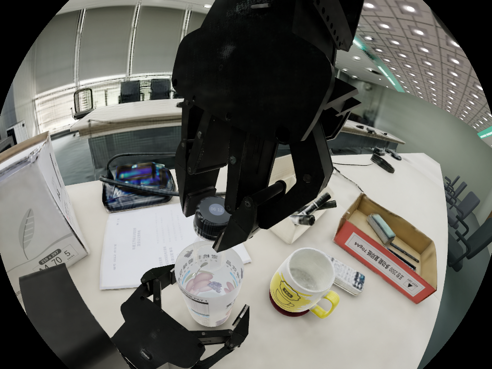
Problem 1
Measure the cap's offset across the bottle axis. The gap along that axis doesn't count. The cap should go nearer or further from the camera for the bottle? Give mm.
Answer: Nearer, 14.2 mm.
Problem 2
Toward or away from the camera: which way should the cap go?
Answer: Toward the camera
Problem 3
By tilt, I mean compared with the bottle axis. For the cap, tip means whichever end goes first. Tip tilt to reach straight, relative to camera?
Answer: 5° toward the camera.
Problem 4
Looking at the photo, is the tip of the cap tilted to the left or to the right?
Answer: To the left.
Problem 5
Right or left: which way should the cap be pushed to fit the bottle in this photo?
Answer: It should be pushed to the left.
